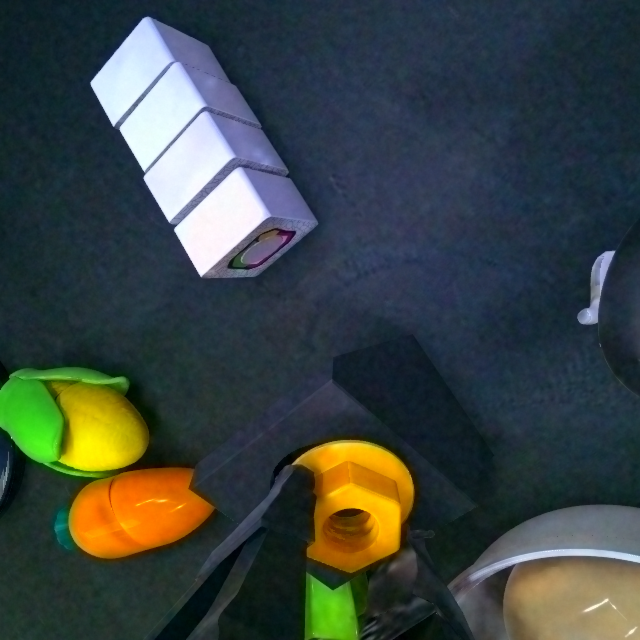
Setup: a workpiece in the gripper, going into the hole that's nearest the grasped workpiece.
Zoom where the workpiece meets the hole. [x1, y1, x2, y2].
[170, 300, 490, 620]
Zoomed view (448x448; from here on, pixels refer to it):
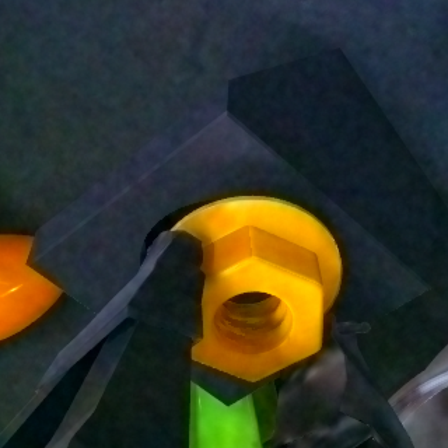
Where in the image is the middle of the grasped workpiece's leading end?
(247,274)
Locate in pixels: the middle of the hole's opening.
(226,266)
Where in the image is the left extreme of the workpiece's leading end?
(152,275)
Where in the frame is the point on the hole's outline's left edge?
(139,262)
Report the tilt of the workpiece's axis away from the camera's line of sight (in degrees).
40
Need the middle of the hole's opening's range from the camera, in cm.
18.9 cm
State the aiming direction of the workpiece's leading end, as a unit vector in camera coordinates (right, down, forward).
[-0.04, -0.41, 0.91]
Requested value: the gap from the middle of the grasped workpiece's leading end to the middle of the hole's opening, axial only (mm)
17.1
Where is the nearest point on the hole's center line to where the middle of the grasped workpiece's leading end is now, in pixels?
(223,332)
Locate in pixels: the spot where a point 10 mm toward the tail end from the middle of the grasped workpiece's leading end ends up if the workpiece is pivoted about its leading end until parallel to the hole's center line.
(246,317)
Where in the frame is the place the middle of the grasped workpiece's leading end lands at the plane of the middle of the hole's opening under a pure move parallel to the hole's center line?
(248,210)
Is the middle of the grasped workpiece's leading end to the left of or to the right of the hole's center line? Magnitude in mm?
4.0 mm right
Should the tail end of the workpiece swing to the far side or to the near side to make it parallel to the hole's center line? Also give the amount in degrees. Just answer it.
6° to the far side
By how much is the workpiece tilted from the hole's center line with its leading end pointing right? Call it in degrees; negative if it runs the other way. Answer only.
-5
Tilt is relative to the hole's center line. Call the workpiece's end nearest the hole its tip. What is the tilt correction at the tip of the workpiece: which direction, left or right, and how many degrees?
Right, 5°
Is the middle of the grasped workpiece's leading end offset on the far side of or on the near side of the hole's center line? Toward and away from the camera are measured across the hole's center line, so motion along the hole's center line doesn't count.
near side
